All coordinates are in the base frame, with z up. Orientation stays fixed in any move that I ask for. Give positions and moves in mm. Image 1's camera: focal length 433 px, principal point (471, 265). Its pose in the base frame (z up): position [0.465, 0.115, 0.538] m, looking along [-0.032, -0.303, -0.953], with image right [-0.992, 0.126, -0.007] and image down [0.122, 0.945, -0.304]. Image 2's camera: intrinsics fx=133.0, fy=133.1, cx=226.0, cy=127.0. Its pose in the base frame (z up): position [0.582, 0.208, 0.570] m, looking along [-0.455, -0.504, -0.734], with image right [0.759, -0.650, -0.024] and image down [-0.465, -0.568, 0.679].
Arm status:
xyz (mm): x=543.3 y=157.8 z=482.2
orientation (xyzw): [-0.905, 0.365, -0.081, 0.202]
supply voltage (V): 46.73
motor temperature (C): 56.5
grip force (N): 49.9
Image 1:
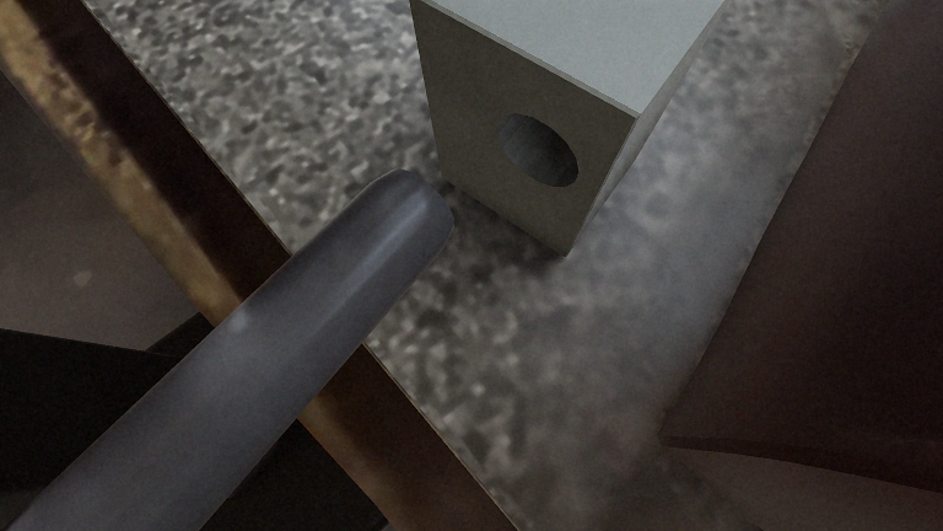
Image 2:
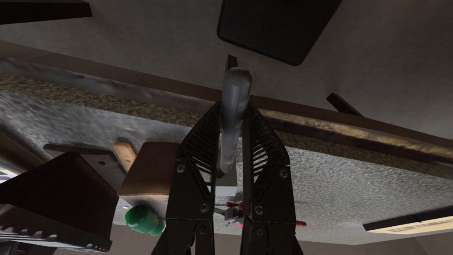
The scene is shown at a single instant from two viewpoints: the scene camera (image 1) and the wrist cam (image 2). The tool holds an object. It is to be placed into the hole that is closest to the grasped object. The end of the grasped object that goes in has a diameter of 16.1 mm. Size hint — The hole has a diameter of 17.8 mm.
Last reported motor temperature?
56.5 C
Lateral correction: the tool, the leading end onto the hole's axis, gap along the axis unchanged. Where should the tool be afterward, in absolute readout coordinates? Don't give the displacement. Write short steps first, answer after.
Now at x=543.3 y=157.8 z=482.2
Move by x=-6.7 y=6.4 z=-3.9
x: 543.3 - 6.7 = 536.6
y: 157.8 + 6.4 = 164.2
z: 482.2 - 3.9 = 478.3
Final answer: x=536.6 y=164.2 z=478.3
